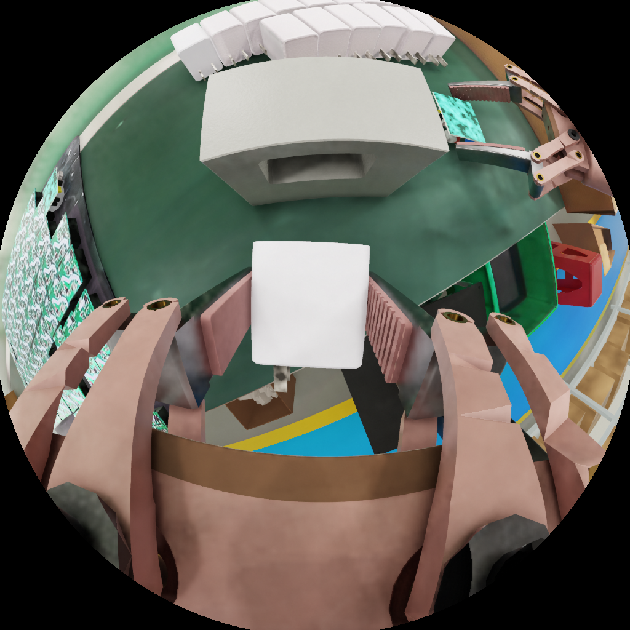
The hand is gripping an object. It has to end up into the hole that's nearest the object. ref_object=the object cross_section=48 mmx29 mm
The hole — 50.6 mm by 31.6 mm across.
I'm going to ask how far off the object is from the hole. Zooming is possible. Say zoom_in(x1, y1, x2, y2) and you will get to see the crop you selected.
zoom_in(120, 70, 450, 400)
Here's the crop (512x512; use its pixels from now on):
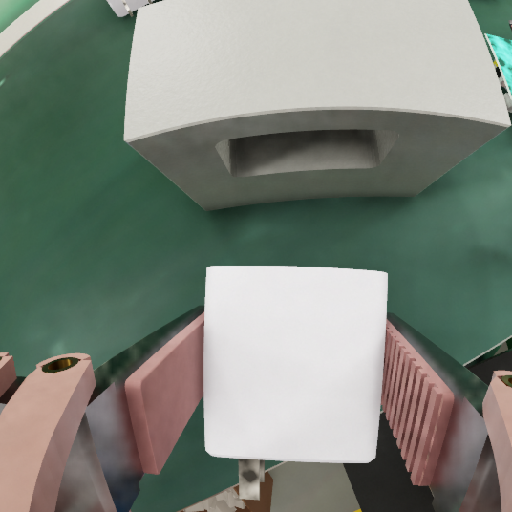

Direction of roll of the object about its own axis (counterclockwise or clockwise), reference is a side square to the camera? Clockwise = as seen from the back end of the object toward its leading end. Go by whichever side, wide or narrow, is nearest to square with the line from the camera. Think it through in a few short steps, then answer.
Across its leading end, its midline runs from (217, 274) to (379, 279)
Square to the camera, that would run from (216, 273) to (378, 280)
So it's rolled about 2° counterclockwise
Answer: counterclockwise

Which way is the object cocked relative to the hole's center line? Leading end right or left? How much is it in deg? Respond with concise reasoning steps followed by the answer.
Leading end at (297, 275)
50 mm back along its center line: (291, 441)
If it were straight, that would be at (312, 435)
The difference has a component of 20.0 px left
At about 3.19 px/mm, that's 20.0 / 3.19 = 6.3 mm
Its back end leans asin(6.3 / 50) = 7° that way, so its leading end points right
Answer: right, 7 degrees

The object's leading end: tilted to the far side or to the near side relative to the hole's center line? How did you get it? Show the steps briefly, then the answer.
If it were straight, the object would be seen about 87° from end-on
It's seen about 81° from end-on
Its back end leans 87 - 81 = 6° to the near side, so its leading end points to the far side
Answer: far side
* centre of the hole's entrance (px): (307, 153)
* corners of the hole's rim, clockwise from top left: (212, 142), (403, 131), (377, 168), (232, 178)
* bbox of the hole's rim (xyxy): [212, 131, 403, 178]
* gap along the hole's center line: 38.3 mm
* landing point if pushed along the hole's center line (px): (286, 154)
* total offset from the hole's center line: 6.2 mm
